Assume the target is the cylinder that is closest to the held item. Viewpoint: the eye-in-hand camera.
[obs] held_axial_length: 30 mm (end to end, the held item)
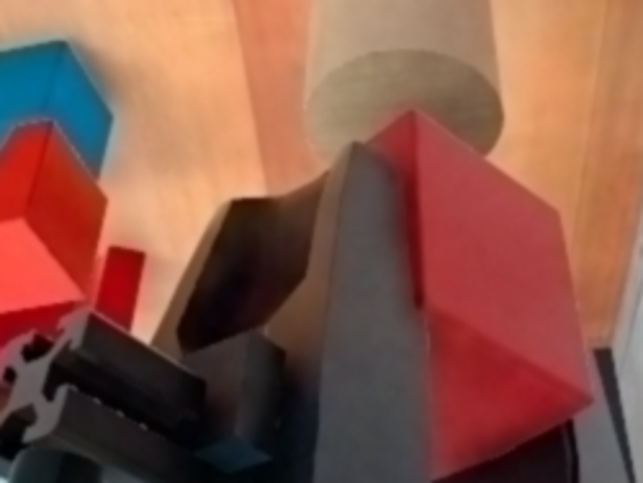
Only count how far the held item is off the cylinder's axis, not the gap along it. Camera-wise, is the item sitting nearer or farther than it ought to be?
farther
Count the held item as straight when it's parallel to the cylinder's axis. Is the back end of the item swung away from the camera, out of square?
No
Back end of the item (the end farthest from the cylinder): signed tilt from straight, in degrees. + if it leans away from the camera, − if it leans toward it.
-2°
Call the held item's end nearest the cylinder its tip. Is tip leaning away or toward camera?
away
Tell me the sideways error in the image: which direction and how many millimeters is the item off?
Right, 0.7 mm
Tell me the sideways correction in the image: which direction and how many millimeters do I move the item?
Left, 0.7 mm
